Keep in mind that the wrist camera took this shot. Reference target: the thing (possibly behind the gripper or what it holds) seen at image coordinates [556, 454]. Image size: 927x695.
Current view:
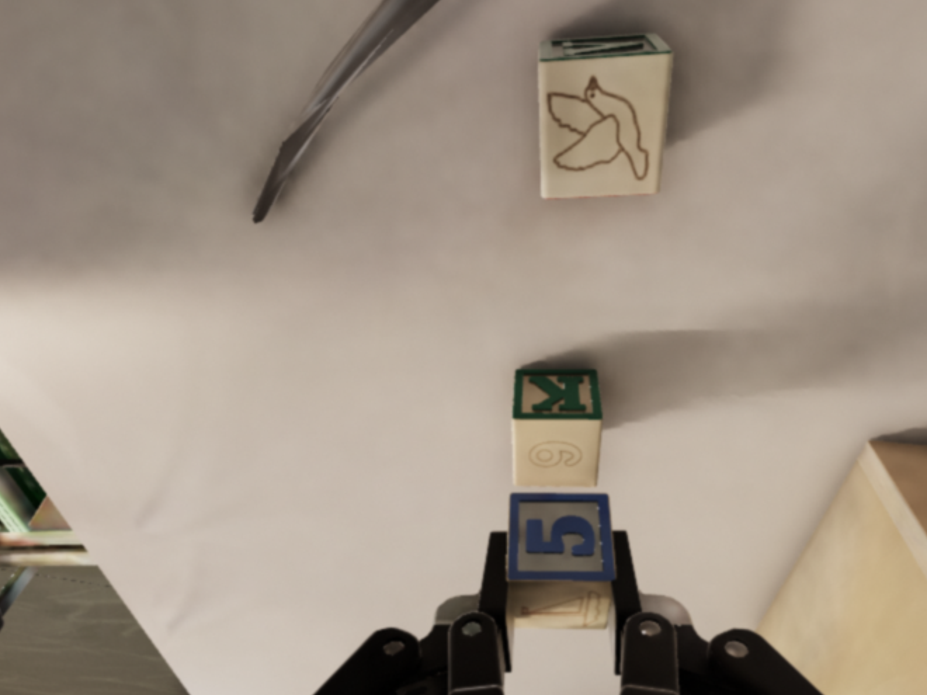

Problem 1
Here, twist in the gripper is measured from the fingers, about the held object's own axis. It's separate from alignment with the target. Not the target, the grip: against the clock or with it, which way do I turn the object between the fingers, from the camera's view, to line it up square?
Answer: against

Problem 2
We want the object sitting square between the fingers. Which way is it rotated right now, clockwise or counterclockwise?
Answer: Right now it's rotated clockwise, by 2°.

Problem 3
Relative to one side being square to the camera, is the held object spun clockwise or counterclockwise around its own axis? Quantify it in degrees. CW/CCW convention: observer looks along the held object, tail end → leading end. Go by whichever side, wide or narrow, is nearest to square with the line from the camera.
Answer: Clockwise, 2°

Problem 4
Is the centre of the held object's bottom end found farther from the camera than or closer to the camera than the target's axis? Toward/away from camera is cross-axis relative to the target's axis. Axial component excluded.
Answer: Farther

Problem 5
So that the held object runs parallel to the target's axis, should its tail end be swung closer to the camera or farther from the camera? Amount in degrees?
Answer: Closer, 10°

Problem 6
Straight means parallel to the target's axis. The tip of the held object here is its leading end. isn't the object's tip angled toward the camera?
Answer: yes
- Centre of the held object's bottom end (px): [557, 520]
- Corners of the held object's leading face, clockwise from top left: [509, 491], [609, 492], [601, 546], [512, 545]
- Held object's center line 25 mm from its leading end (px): [559, 593]
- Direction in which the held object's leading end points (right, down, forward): [0.04, -0.76, 0.65]
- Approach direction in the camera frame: [0.05, -0.64, 0.77]
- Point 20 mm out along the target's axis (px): [557, 496]
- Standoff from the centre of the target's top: 23.4 mm
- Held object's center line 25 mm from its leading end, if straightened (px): [559, 584]
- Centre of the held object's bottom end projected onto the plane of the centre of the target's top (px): [556, 470]
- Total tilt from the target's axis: 10°
